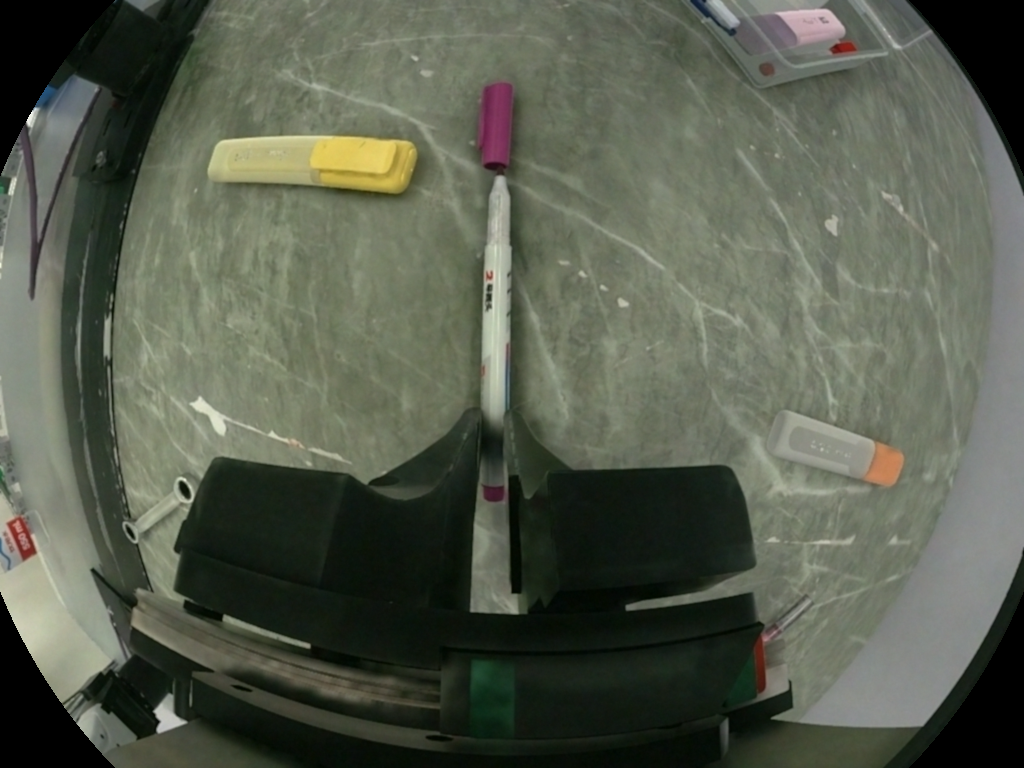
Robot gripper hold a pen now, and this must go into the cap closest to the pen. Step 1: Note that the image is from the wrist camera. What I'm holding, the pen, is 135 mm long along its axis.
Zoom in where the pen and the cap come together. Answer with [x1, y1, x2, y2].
[460, 130, 560, 230]
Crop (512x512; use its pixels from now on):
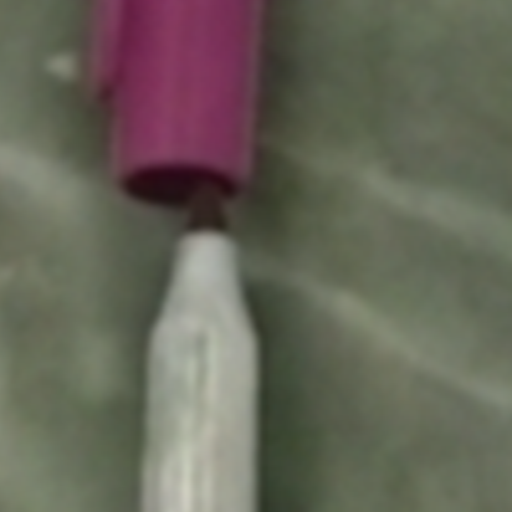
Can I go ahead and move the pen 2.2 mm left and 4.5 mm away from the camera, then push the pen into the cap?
Not yet. Swing the pen's rear end 4° away from the camera, pivoting on its leading end. Then make that move, and guide it straight in.
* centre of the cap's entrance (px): (179, 186)
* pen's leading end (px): (208, 182)
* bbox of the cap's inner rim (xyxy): [122, 165, 237, 206]
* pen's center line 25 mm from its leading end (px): (199, 472)
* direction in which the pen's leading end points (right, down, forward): [0.02, -0.99, -0.12]
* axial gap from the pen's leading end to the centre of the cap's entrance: 1.4 mm
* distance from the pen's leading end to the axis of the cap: 5.0 mm
